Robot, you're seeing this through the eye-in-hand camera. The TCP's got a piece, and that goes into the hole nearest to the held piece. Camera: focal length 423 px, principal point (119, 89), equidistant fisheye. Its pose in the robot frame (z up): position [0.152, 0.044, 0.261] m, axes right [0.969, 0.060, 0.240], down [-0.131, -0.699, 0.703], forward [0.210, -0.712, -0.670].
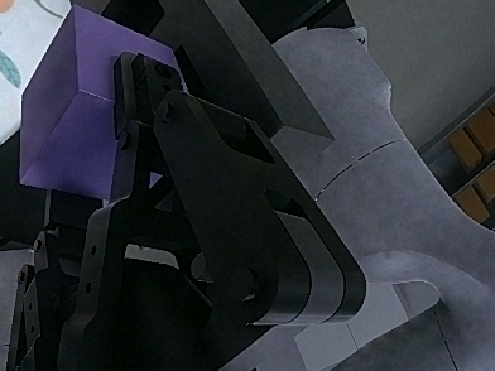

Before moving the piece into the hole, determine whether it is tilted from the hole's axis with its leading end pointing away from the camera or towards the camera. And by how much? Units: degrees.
6.6° towards
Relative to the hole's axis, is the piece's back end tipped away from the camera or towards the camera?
away
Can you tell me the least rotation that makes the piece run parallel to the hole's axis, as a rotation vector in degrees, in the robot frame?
[4, 7, -2]
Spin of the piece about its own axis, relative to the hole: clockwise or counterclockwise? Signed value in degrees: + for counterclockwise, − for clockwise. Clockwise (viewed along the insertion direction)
-0.8
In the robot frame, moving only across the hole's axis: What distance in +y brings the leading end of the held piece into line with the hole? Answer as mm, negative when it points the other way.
0
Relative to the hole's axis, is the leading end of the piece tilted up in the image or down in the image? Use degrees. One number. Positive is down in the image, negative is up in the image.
3.9
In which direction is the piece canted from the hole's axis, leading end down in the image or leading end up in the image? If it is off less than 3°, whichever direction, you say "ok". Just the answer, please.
down
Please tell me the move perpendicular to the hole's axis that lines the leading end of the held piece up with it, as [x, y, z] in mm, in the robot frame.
[0.0, 0.0, 0.3]
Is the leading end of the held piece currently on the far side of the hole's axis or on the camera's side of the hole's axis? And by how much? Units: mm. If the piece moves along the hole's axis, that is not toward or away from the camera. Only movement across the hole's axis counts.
0 mm
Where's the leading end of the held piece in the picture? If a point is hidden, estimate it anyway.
(155, 125)
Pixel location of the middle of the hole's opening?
(165, 128)
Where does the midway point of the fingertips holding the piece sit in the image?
(106, 124)
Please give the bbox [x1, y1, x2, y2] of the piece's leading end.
[119, 47, 205, 205]
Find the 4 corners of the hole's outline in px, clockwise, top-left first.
(181, 43), (229, 136), (146, 213), (118, 122)
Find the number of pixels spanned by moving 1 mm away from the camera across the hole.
1.4
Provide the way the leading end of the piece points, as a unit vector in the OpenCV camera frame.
[0.86, 0.28, 0.41]
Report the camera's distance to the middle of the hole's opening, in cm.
18.2 cm
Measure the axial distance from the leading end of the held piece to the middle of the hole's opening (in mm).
5
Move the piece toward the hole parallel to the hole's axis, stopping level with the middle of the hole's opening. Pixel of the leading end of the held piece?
(164, 127)
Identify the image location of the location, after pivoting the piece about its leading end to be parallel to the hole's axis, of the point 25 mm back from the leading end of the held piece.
(105, 115)
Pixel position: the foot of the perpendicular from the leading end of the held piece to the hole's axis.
(155, 126)
